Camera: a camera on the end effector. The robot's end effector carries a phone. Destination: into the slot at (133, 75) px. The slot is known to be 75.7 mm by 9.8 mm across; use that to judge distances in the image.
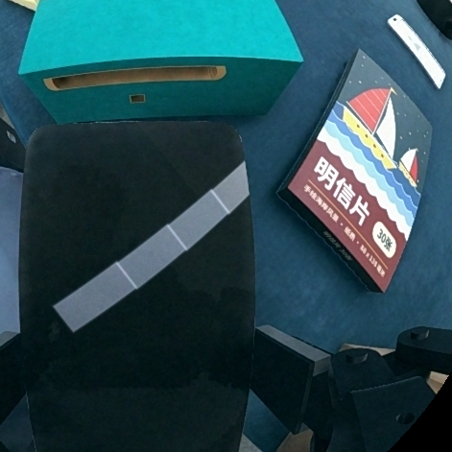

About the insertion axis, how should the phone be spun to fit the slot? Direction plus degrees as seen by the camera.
CCW 6°
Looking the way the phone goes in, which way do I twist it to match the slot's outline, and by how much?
Counterclockwise, 6°
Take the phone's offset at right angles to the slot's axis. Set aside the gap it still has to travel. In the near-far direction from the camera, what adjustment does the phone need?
Move it farther from the camera.
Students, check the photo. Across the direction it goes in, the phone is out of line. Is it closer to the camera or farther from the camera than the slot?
Closer
